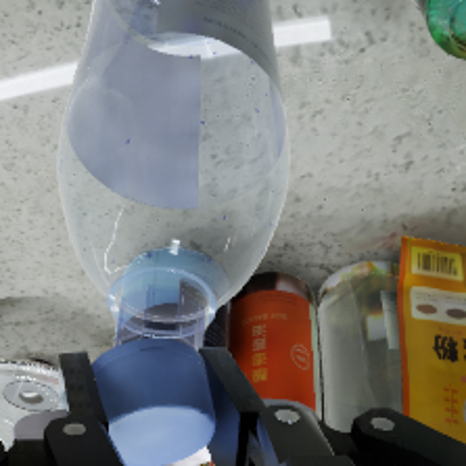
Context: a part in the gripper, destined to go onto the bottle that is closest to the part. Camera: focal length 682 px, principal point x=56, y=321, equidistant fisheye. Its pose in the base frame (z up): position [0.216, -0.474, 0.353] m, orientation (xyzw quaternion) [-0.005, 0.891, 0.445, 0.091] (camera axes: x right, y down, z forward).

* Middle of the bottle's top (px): x=157, y=356
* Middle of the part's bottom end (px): x=145, y=375
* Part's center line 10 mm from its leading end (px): x=150, y=409
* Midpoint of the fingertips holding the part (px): x=141, y=385
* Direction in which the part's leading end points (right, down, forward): [-0.05, -0.76, 0.65]
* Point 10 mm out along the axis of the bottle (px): x=153, y=388
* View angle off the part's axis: 55°
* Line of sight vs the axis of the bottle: 56°
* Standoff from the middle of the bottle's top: 9.7 mm
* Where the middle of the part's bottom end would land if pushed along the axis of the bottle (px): x=148, y=343
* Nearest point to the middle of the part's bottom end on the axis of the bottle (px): x=153, y=387
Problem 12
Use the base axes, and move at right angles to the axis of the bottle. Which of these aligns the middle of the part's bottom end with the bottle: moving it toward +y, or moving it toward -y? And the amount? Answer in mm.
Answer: +y, 5.5 mm
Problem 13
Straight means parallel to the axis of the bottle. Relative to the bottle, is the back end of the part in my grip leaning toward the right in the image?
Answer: Yes
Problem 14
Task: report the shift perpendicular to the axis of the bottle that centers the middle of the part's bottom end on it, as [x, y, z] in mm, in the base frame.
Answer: [-2.4, 5.5, 0.0]
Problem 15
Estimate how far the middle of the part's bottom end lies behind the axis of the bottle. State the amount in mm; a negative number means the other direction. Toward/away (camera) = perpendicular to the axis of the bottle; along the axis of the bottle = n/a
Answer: -5.4
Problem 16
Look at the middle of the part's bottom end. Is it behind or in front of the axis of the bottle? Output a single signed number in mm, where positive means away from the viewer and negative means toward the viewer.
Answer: -5.4
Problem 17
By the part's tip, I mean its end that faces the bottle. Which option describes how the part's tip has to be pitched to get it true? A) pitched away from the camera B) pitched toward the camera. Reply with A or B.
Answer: B
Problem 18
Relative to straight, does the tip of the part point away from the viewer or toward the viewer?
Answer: away
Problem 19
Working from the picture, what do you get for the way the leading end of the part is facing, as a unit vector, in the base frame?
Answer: [0.22, 0.05, -0.97]
